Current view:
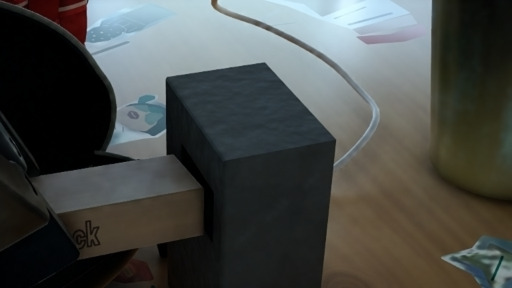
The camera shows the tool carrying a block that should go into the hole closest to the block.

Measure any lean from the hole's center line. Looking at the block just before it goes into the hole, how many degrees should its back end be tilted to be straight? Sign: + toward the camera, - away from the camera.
-3°
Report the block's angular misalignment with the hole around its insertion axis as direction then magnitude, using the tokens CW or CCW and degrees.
CCW 7
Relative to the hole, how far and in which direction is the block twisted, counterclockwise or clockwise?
It's twisted 7° counterclockwise.
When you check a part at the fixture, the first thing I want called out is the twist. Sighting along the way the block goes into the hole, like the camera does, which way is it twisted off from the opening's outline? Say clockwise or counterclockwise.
counterclockwise
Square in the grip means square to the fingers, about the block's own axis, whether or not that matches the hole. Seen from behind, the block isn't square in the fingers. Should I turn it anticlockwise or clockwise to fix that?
clockwise
